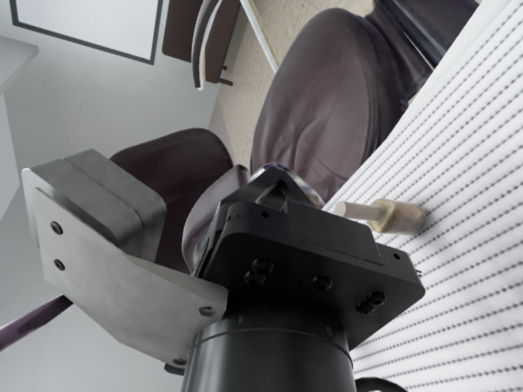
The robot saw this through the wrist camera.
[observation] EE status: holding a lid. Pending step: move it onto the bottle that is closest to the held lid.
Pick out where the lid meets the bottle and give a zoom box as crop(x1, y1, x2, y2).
crop(260, 130, 380, 250)
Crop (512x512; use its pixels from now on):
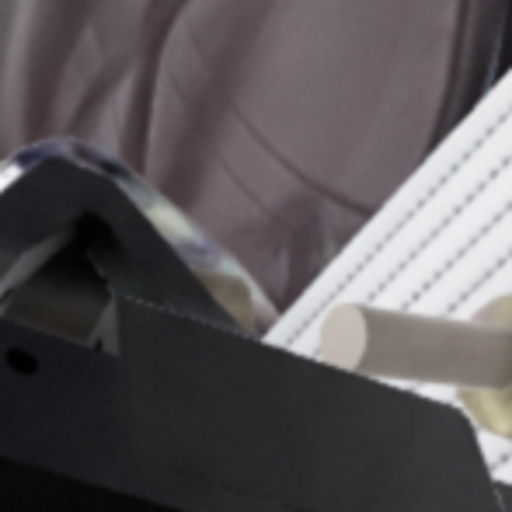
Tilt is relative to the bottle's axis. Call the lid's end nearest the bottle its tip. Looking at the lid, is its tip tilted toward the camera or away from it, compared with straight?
toward
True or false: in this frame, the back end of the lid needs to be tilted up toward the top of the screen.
False
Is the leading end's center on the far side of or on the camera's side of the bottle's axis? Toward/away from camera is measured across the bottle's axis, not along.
camera's side
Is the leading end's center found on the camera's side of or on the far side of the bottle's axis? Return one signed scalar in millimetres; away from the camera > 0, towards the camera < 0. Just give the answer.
-4.8
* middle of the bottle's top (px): (341, 338)
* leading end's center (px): (228, 326)
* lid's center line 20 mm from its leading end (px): (111, 300)
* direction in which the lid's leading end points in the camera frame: [0.92, 0.20, 0.32]
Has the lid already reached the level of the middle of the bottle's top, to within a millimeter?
no
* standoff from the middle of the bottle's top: 25.7 mm
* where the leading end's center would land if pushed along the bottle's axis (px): (361, 342)
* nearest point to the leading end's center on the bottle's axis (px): (211, 321)
